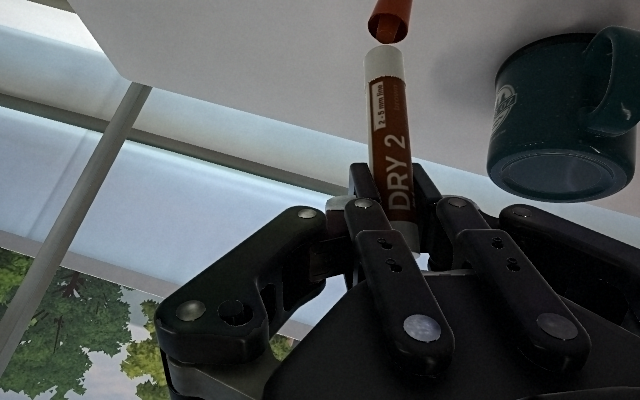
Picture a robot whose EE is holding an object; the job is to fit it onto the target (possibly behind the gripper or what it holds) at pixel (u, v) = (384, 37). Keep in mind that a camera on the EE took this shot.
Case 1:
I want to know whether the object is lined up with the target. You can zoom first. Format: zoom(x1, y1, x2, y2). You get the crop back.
zoom(320, 0, 440, 120)
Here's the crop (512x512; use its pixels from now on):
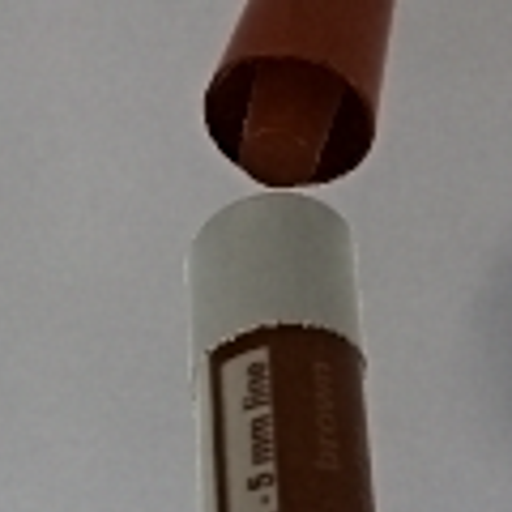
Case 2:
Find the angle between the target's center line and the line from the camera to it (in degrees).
48°
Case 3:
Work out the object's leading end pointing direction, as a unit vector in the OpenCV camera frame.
[0.00, -0.93, 0.38]
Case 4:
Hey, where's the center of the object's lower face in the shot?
(269, 249)
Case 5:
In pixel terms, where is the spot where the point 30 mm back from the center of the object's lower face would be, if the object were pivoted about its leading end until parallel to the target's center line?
(200, 487)
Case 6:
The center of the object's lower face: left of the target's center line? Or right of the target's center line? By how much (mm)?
Right, 1.9 mm
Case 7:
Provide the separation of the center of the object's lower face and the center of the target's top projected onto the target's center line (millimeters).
10.5 mm
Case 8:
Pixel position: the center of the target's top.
(276, 161)
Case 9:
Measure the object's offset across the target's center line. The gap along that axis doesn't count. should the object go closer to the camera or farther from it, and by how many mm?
closer to the camera, 1.0 mm
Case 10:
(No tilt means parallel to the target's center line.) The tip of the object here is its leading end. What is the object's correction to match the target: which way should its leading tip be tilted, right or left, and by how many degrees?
Right, 16 degrees
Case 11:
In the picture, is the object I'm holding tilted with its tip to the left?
Yes
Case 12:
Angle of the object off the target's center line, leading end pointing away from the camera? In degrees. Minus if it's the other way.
3
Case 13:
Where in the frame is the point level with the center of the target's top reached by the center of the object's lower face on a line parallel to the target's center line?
(291, 172)
